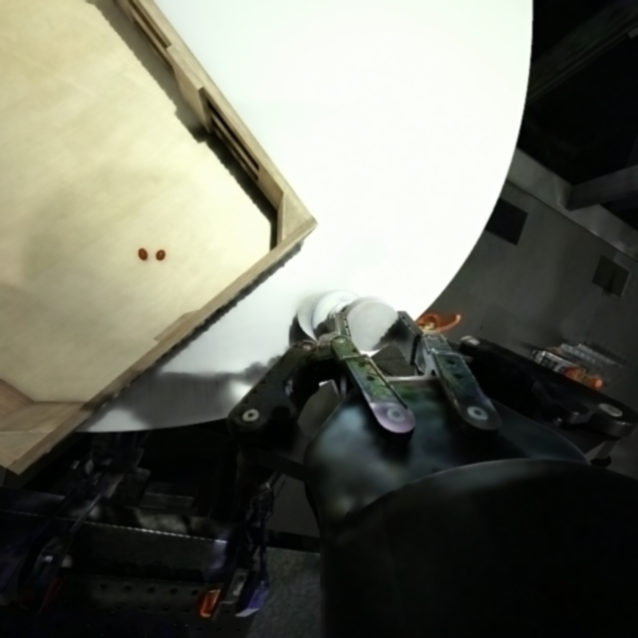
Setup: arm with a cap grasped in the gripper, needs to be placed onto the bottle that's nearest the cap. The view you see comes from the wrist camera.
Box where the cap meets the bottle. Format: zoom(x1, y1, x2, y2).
zoom(280, 260, 400, 380)
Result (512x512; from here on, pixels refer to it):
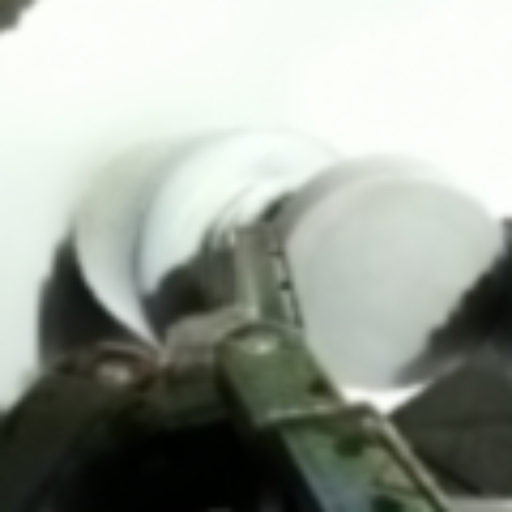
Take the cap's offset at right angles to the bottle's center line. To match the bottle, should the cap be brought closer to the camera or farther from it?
Closer
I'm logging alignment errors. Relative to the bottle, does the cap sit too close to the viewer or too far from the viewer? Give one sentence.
It sits too far from the viewer.
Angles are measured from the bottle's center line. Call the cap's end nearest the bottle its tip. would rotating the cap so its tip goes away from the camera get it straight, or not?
no
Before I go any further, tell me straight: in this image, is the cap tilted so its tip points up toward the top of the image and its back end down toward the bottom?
Yes
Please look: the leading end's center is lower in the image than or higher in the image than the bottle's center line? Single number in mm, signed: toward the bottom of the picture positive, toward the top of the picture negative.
-5.7
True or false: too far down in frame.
False
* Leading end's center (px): x=377, y=261
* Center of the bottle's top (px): x=319, y=278
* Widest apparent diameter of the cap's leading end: 235 px
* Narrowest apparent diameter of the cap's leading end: 205 px
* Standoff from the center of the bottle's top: 10.5 mm
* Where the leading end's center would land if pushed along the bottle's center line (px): x=350, y=255
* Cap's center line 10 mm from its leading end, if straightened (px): x=407, y=269
